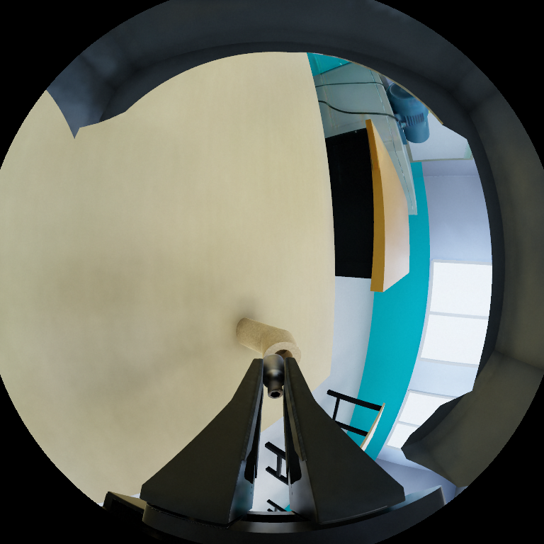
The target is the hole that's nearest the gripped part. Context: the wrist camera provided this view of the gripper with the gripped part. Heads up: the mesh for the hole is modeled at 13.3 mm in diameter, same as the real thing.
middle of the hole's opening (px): (282, 358)
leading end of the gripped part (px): (272, 361)
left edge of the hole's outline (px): (271, 361)
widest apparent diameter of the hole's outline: 21 px
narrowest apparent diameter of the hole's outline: 17 px
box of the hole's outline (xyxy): [272, 349, 292, 366]
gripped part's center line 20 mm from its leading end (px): (275, 389)
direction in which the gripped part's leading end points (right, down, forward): [-0.05, -0.28, 0.96]
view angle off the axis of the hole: 36 degrees
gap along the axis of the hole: 14.2 mm
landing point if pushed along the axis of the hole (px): (269, 348)
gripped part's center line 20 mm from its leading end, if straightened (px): (278, 385)

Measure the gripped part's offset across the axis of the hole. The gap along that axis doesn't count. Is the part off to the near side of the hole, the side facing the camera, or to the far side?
near

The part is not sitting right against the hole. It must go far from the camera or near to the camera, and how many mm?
Far from the camera, by 9.9 mm.

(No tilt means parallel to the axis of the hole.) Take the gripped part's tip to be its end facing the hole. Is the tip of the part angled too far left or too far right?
Too far right

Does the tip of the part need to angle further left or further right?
Further left
